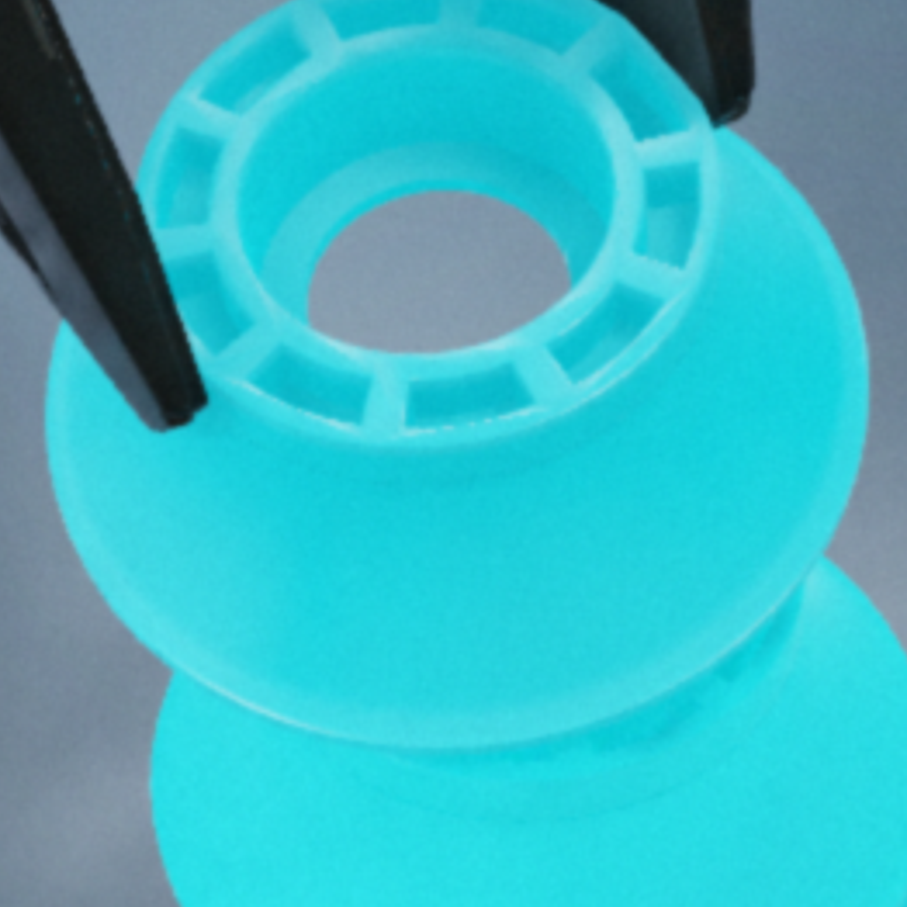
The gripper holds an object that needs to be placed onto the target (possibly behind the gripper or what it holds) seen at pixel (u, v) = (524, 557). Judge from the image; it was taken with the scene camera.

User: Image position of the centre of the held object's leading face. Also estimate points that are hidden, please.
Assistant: x=451, y=389
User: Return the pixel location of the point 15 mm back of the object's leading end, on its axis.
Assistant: x=435, y=279
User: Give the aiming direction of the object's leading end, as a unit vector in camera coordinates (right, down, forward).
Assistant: [0.14, 0.54, 0.83]
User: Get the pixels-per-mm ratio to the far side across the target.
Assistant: 10.0
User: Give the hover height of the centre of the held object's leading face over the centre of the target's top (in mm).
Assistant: 7.2
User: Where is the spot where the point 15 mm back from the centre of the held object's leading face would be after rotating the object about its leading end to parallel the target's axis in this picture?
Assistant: x=441, y=250
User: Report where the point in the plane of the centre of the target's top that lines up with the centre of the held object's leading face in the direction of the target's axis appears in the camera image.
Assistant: x=456, y=451
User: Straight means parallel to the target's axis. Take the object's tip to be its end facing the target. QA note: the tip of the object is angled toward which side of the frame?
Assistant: Right
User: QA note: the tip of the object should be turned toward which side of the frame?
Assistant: Left
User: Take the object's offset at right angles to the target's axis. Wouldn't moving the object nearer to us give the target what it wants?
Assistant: Yes
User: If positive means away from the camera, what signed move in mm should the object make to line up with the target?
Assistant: -11.3 mm
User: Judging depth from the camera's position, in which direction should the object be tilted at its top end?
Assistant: Away from the camera's position
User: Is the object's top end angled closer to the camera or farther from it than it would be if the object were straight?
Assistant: It's angled closer to the camera.
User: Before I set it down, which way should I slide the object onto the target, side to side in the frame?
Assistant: Right
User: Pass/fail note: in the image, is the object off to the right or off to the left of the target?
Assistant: Off to the left
